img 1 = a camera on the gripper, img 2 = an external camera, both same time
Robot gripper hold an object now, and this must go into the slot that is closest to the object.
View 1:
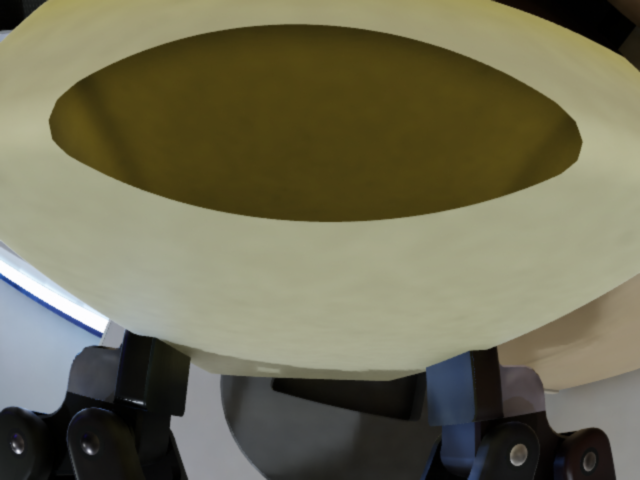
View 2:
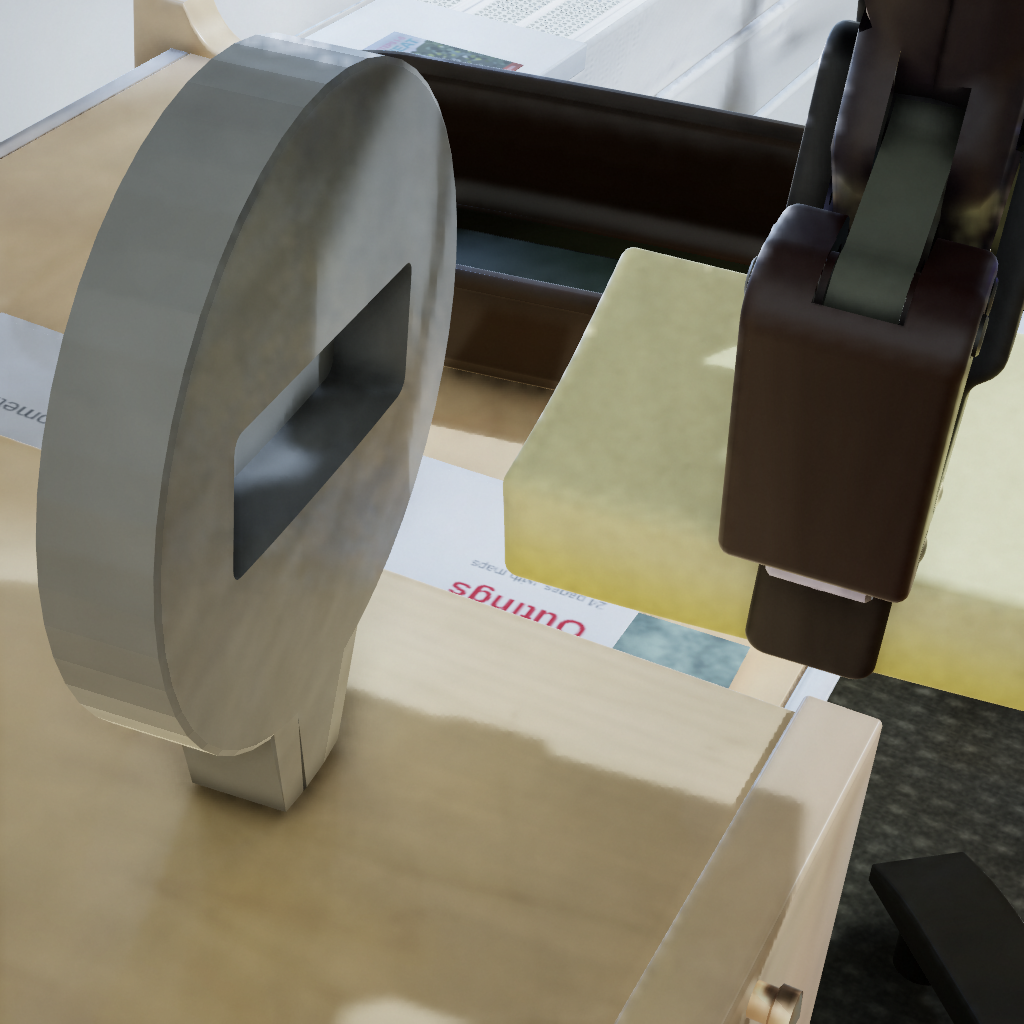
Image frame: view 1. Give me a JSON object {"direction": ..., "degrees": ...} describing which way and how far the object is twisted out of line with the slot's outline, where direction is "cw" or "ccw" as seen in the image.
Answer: {"direction": "ccw", "degrees": 13}
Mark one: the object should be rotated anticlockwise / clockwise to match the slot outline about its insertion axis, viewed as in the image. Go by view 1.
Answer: clockwise
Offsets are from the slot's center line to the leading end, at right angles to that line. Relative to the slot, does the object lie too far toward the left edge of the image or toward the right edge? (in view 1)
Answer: It lies too far toward the left edge.
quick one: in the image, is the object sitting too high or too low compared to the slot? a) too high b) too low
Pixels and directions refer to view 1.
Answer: a
